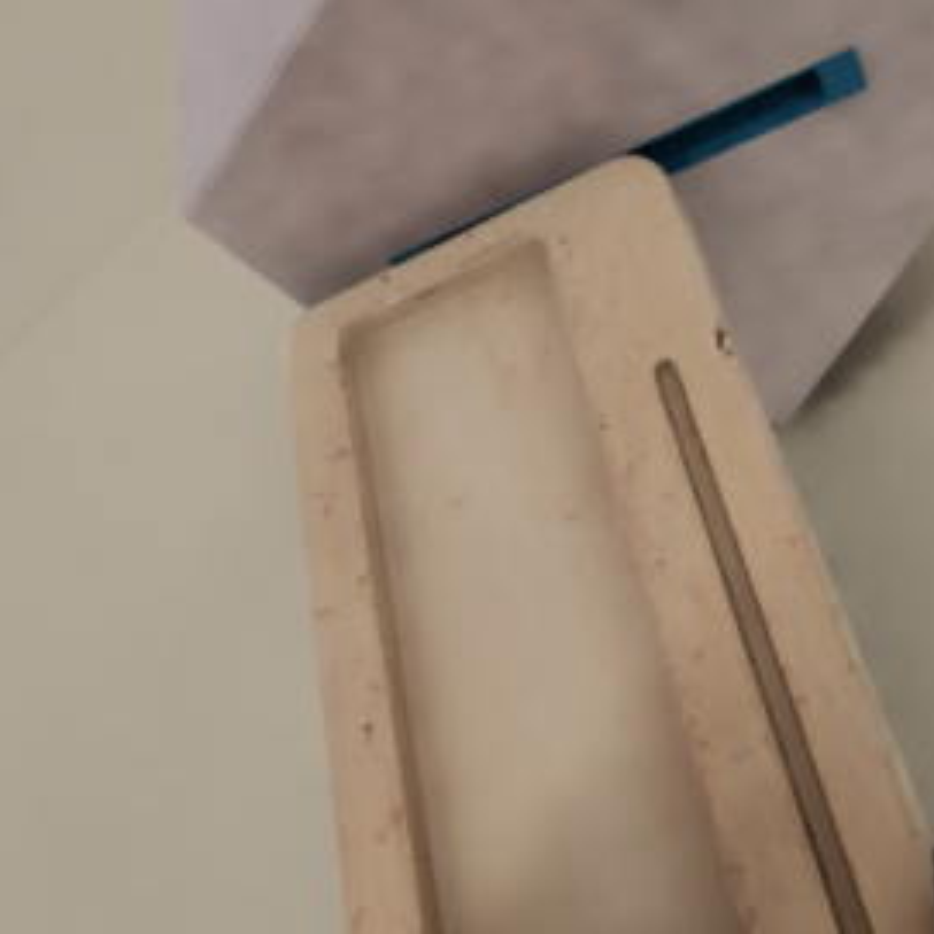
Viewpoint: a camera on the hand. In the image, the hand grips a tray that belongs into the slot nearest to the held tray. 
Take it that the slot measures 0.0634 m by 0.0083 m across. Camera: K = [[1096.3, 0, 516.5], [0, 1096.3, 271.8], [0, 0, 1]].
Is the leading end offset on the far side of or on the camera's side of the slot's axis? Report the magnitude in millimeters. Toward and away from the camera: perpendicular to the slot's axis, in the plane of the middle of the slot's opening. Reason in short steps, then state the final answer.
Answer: Leading end at (467, 247), slot at (618, 177)
Gap along the axis ≈ 4.4 mm
Pushed straight in, it lands at (462, 224)
Its miss has a component of 6.2 px away from the camera
Scale that way ≈ 4.16 px/mm
Offset = 6.2 / 4.16 = 1.5 mm
Final answer: 1.5 mm to the far side

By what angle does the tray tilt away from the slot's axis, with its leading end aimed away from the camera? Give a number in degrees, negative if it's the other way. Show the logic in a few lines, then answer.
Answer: Leading end at (467, 247)
50 mm back along its center line: (544, 569)
If it were straight, that would be at (532, 570)
The difference has a component of 1.7 px away from the camera
At about 2.95 px/mm, that's 1.7 / 2.95 = 0.6 mm
Its tail end leans asin(0.6 / 50) = 1° that way, so its leading end points towards the camera
Final answer: -1

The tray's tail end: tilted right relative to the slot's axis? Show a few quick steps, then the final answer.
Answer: Leading end at (467, 247)
50 mm back along its center line: (544, 569)
If it were straight, that would be at (532, 570)
The difference has a component of 11.4 px right
At about 8.19 px/mm, that's 11.4 / 8.19 = 1.4 mm
Its tail end leans asin(1.4 / 50) = 2° that way, so its leading end points left
Final answer: Yes

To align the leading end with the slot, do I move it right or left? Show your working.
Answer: Leading end at (467, 247), slot at (618, 177)
Gap along the axis ≈ 4.4 mm
Pushed straight in, it lands at (462, 224)
Its miss has a component of 162.7 px left
Scale that way ≈ 6.72 px/mm
Offset = 162.7 / 6.72 = 24.2 mm
Final answer: Right
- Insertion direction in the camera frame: [-0.18, -0.80, 0.57]
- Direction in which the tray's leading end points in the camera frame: [-0.21, -0.80, 0.56]
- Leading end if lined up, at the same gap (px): (625, 199)
